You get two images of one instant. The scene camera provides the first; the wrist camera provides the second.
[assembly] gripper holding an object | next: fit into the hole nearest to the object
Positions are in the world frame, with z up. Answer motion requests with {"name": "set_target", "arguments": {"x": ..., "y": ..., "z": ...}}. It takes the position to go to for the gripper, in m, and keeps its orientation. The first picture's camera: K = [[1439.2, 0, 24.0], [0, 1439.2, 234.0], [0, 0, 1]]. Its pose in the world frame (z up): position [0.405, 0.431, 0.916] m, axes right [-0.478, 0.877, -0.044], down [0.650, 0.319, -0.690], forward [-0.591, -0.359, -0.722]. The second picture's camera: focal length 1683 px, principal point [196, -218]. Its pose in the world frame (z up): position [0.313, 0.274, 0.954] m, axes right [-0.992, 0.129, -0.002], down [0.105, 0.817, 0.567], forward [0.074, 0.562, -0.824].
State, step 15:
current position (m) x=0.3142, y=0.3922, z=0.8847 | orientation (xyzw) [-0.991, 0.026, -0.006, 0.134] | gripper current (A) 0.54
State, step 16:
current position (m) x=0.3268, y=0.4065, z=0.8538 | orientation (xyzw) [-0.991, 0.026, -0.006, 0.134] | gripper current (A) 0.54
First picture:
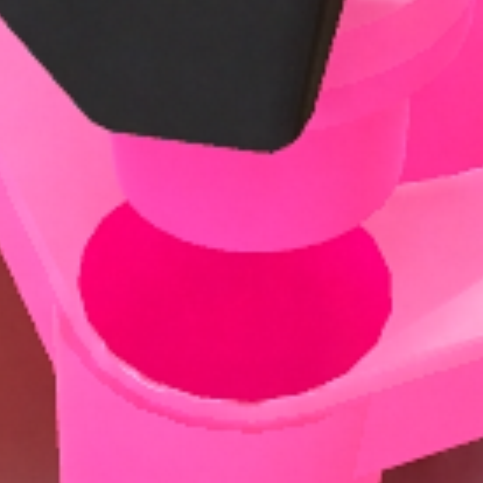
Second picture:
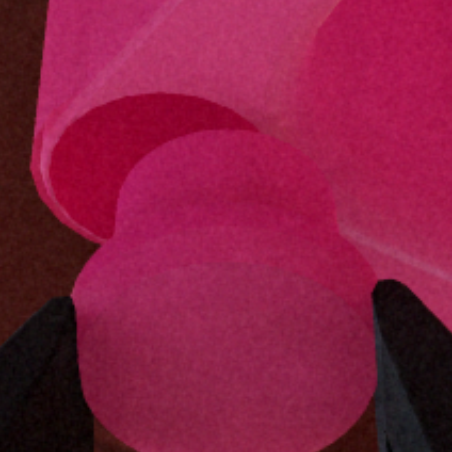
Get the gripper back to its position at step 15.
{"name": "set_target", "arguments": {"x": 0.3142, "y": 0.3922, "z": 0.8847}}
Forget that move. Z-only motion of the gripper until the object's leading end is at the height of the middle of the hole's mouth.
{"name": "set_target", "arguments": {"x": 0.3268, "y": 0.4065, "z": 0.8466}}
